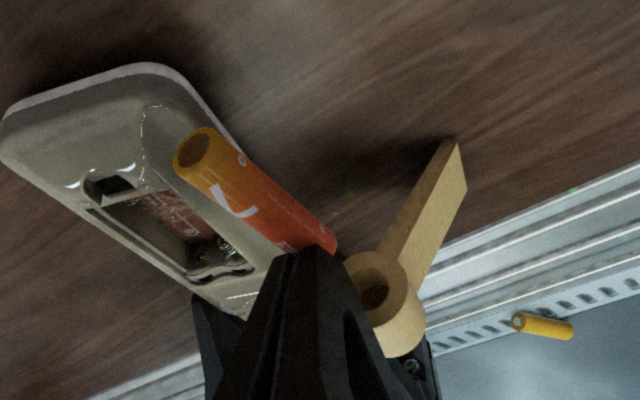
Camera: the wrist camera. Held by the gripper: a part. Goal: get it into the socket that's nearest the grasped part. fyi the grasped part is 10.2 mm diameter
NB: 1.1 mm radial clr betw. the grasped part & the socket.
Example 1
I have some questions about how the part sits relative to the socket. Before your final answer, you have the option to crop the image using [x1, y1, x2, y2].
[170, 140, 430, 400]
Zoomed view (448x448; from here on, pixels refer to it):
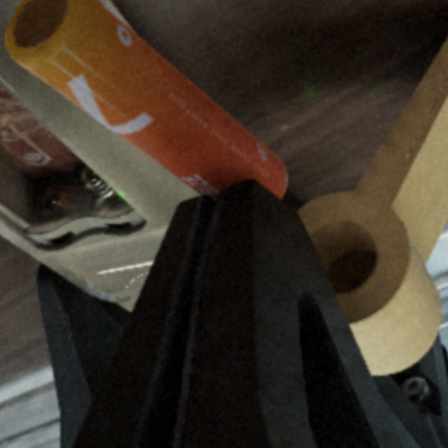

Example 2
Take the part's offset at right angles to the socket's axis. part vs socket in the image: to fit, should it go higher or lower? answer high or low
high

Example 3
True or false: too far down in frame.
True

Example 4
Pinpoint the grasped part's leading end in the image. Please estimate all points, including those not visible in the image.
[261, 191]

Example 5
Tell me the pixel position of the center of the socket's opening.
[339, 256]

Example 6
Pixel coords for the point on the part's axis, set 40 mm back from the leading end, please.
[66, 38]

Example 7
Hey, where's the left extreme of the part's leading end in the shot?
[230, 199]

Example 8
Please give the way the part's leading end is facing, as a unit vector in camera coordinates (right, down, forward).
[0.51, 0.47, 0.72]

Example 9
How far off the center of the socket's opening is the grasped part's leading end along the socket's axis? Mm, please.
27 mm

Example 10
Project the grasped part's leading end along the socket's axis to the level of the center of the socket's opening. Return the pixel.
[317, 262]
